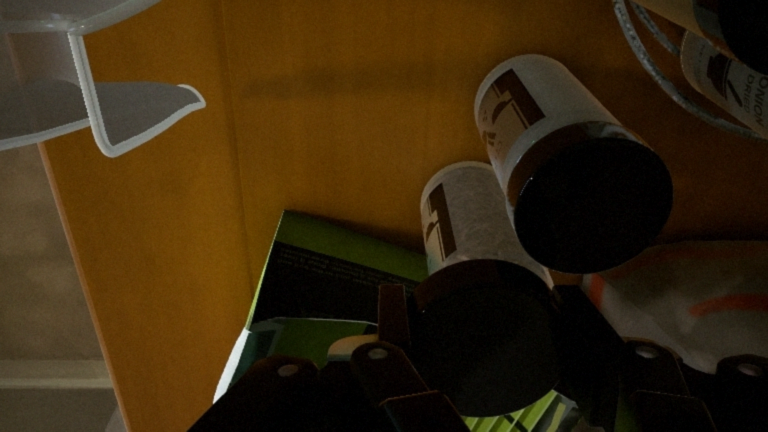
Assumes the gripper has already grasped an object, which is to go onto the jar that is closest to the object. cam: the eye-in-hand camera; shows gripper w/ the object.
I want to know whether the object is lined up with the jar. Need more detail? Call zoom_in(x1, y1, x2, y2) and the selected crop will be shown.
zoom_in(270, 2, 700, 432)
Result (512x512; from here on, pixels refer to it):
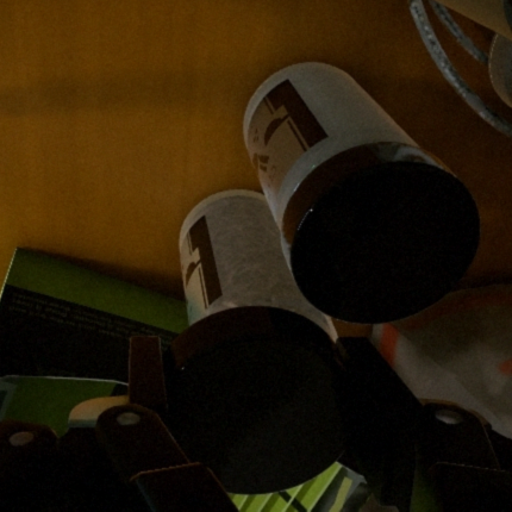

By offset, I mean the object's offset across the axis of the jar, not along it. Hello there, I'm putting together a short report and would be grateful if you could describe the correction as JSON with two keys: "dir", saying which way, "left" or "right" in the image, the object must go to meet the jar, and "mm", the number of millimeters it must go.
{"dir": "right", "mm": 6.5}

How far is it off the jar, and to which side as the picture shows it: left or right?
6.5 mm to the left

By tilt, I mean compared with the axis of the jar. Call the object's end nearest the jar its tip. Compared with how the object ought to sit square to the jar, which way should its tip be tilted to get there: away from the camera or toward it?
Toward it

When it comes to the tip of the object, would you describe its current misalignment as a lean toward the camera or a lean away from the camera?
Away

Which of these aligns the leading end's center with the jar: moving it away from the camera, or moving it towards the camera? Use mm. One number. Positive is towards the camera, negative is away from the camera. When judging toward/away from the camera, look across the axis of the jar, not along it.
-21.4

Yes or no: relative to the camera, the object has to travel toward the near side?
No
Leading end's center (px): (249, 386)
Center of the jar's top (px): (267, 359)
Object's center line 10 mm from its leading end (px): (255, 414)
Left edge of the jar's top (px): (197, 375)
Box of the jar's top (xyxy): [196, 301, 339, 411]
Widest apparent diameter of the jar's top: 144 px
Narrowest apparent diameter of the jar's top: 109 px
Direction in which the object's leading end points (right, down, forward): [0.01, -0.45, 0.89]
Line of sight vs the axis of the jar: 41°
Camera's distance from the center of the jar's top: 20.8 cm
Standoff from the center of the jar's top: 32.7 mm
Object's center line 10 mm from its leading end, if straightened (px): (256, 416)
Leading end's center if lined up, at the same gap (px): (291, 442)
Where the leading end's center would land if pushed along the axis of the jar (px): (230, 307)
